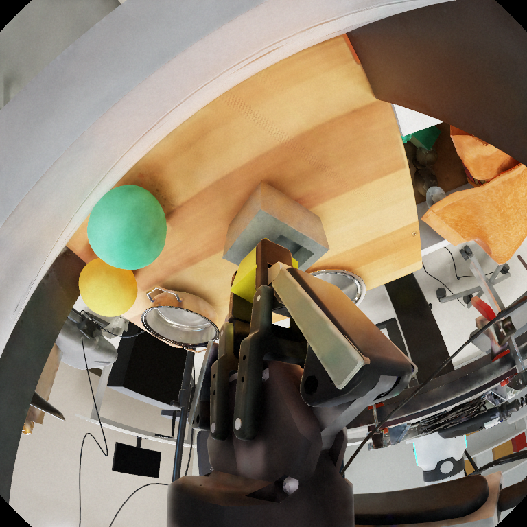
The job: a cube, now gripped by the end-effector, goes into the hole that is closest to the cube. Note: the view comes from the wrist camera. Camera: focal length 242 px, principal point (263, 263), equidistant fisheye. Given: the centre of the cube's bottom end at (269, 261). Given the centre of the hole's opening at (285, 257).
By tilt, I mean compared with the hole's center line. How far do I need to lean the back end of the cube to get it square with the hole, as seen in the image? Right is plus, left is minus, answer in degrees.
8.6°

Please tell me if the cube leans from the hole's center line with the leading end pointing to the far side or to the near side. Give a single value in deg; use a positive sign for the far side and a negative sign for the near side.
5.8

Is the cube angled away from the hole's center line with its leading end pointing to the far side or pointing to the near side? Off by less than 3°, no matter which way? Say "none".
Far side

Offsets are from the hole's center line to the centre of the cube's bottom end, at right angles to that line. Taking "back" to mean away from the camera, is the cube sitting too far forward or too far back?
too far forward

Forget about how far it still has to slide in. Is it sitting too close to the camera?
Yes

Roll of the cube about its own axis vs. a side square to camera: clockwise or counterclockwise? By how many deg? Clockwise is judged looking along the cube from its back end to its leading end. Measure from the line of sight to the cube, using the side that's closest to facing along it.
Clockwise, 28.7°

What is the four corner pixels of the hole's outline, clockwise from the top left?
(280, 234), (314, 253), (288, 277), (255, 261)

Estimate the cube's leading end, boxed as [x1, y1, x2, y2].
[240, 236, 299, 283]

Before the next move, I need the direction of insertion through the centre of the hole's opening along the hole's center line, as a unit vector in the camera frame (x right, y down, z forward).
[0.00, -0.71, 0.71]

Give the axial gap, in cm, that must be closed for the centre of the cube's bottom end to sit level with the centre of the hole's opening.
0.82 cm

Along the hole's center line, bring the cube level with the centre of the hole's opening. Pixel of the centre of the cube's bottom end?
(268, 253)

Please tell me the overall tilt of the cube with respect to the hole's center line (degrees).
10.3°
